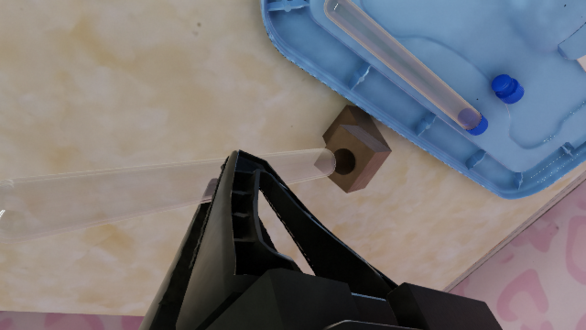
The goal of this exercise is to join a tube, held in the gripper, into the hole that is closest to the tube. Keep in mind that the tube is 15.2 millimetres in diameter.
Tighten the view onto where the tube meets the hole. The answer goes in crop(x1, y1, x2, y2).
crop(250, 100, 390, 240)
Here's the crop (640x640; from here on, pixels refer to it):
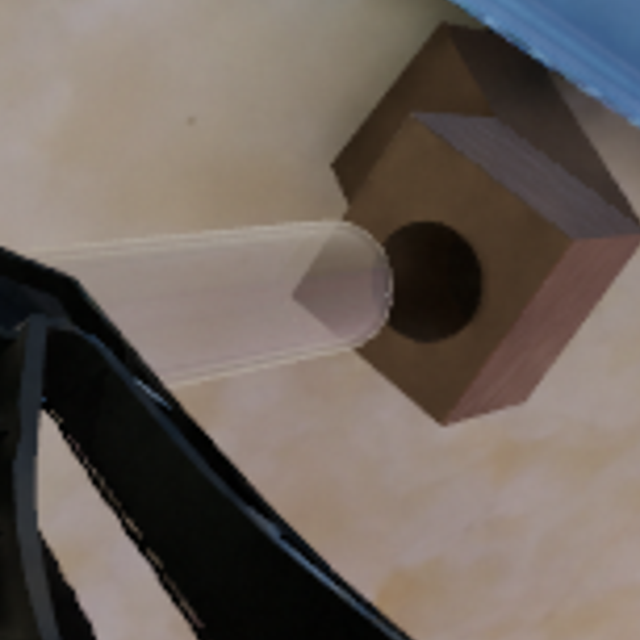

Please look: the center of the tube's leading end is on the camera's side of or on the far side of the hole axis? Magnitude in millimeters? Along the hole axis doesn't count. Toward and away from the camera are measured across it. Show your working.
Leading end at [334, 285], hole at [425, 281]
Gap along the axis ≈ 28.2 mm
Pushed straight in, it lands at [436, 273]
Its miss has a component of 11.3 px towards the camera
Scale that way ≈ 7.05 px/mm
Offset = 11.3 / 7.05 = 1.6 mm
Final answer: camera's side, 1.6 mm
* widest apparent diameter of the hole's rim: 122 px
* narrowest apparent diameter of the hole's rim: 111 px
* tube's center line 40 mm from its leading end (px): [142, 315]
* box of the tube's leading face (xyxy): [277, 220, 393, 350]
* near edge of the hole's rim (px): [482, 275]
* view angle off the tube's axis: 28 deg
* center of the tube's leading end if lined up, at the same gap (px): [323, 294]
